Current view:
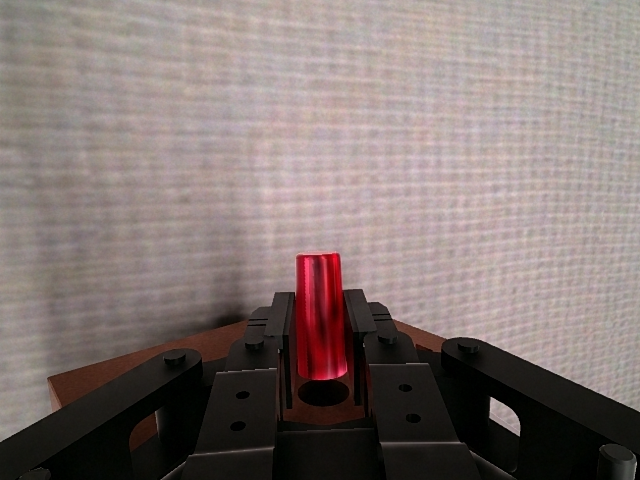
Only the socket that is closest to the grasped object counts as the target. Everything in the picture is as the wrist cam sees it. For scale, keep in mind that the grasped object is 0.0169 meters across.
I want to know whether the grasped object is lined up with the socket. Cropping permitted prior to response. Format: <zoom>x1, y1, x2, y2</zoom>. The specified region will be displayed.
<zoom>250, 210, 480, 440</zoom>
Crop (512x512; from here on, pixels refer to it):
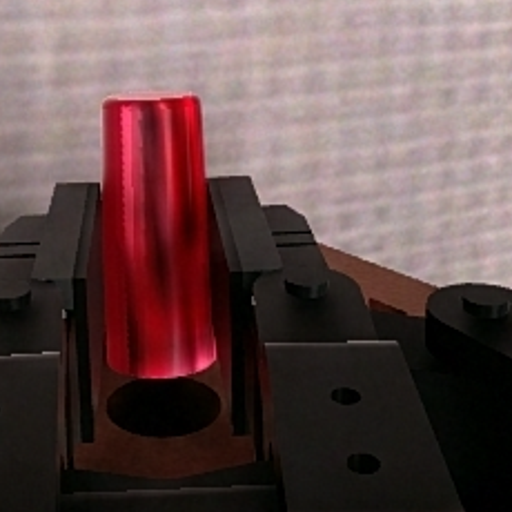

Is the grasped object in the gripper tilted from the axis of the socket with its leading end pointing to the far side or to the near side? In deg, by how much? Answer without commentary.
7° to the near side

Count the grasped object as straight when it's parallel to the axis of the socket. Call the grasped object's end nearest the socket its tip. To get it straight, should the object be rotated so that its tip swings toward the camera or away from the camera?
Away from the camera

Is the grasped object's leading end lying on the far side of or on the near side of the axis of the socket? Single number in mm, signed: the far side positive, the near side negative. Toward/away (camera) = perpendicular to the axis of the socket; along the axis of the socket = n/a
2.2

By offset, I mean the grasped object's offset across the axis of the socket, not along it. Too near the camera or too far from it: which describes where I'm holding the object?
Too far from it.

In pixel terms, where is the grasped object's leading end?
[161, 357]

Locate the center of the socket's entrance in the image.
[163, 404]

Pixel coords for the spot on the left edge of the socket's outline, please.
[105, 406]

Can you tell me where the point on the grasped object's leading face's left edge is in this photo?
[107, 359]

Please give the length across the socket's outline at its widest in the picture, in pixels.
116

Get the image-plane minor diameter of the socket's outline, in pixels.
62

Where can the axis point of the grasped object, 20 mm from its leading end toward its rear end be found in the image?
[156, 231]

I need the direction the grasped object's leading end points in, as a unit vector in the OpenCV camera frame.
[0.04, 1.00, 0.08]

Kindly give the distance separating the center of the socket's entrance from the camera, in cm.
16.6 cm

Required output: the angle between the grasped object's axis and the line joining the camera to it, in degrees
70

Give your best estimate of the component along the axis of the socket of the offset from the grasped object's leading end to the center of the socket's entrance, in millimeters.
6.8

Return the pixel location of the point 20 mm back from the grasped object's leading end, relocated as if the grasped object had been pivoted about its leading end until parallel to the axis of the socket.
[158, 236]

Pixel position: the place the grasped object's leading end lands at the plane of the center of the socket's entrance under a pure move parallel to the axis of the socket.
[162, 397]
